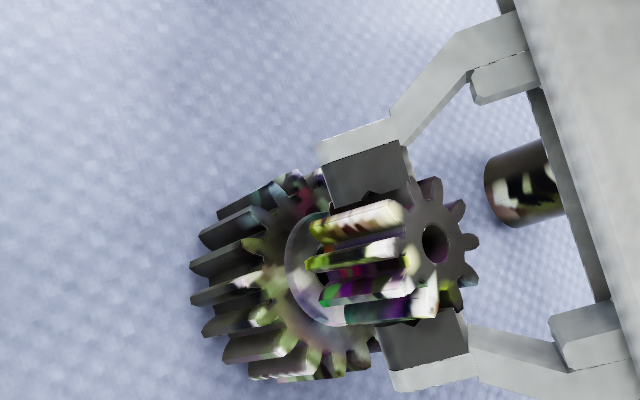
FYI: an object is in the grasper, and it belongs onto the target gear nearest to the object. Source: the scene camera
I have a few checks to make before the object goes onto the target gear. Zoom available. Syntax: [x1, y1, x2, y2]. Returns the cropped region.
[230, 140, 450, 360]
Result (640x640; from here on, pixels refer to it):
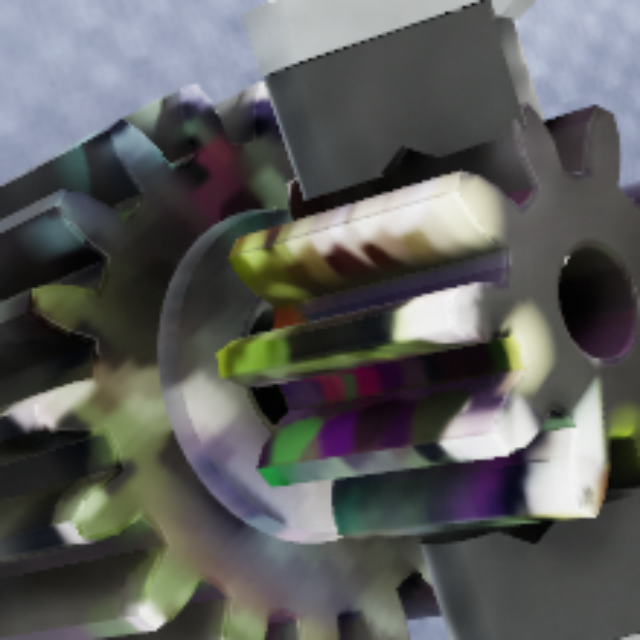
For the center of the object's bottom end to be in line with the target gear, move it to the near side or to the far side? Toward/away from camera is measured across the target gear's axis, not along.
near side
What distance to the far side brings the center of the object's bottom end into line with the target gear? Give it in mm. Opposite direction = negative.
-3
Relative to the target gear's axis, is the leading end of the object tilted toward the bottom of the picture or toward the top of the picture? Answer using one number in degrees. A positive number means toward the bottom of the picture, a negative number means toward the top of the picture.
-4
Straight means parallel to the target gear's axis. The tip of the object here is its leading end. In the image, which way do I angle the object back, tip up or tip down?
Tip down
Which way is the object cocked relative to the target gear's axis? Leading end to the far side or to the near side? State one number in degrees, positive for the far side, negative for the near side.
0
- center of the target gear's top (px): [311, 367]
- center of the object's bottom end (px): [360, 352]
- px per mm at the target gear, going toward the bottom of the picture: 12.4
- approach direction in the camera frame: [-0.61, 0.27, 0.74]
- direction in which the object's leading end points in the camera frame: [-0.63, 0.21, 0.75]
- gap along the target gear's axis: 3 mm
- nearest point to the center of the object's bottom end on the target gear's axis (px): [336, 359]
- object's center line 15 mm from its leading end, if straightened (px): [492, 312]
